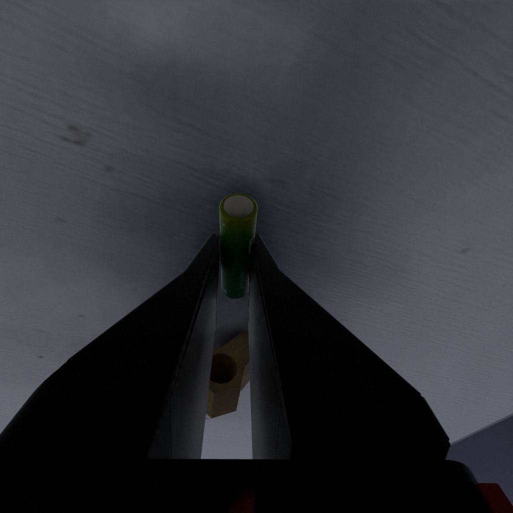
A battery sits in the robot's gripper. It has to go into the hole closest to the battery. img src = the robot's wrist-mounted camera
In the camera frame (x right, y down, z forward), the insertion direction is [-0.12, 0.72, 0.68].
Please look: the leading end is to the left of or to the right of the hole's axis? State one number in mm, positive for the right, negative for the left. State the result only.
2.1

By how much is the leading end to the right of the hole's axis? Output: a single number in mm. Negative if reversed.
2.1

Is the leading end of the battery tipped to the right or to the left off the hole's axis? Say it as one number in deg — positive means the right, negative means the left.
3

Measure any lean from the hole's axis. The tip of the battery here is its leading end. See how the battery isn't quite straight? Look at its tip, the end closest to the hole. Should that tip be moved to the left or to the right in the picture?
Left

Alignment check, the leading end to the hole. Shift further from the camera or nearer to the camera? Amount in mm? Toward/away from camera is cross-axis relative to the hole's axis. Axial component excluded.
6.7 mm nearer

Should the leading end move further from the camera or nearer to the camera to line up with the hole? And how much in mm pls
6.7 mm nearer

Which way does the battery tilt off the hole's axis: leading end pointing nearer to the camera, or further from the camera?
Further

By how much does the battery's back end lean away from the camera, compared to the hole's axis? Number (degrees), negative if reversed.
-12

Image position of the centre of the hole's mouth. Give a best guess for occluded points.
(220, 368)

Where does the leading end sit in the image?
(235, 288)

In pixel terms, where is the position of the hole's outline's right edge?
(237, 369)

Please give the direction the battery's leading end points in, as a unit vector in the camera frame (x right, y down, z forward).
[-0.07, 0.57, 0.82]

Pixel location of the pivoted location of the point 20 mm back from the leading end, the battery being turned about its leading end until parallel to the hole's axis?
(240, 248)

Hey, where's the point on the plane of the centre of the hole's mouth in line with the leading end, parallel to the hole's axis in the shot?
(227, 355)
